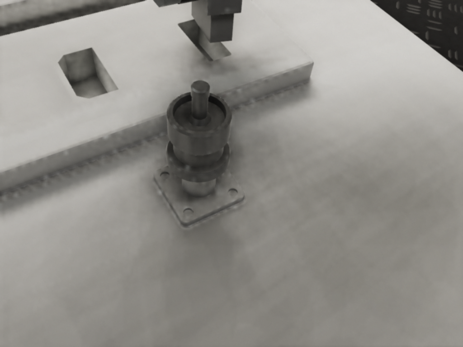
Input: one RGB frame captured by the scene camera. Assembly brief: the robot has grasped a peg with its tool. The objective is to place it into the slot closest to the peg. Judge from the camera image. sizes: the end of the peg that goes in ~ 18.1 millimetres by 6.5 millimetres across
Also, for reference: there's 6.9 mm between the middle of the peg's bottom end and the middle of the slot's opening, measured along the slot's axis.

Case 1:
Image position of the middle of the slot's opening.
(203, 38)
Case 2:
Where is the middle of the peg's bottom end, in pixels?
(210, 27)
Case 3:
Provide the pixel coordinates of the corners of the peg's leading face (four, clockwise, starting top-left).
(191, 14), (211, 13), (232, 40), (209, 42)
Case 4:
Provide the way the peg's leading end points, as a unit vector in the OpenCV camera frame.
[-0.07, 0.73, 0.68]
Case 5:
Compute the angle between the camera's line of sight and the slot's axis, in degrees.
54°
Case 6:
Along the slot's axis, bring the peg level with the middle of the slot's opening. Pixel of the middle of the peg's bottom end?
(209, 47)
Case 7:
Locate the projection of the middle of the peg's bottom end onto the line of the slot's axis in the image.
(204, 18)
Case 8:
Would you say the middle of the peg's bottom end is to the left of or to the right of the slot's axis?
Right
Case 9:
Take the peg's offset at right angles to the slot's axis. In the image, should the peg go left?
Yes
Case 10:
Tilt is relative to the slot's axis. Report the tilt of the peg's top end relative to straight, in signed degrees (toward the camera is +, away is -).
-9°
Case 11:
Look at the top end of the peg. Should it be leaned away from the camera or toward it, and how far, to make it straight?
Toward the camera, 9 degrees
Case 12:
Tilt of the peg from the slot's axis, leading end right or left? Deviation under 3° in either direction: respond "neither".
neither
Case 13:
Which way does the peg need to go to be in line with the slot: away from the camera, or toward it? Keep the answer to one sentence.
It needs to go away from the camera.
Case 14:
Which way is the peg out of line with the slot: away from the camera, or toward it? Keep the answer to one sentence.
It is out of line toward the camera.
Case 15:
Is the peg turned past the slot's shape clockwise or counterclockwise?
clockwise
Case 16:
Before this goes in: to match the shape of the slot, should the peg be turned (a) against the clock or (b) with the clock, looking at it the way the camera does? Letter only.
a
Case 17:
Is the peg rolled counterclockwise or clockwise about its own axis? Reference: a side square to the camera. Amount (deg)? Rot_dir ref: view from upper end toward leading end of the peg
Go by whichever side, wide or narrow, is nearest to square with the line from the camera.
Counterclockwise, 19°
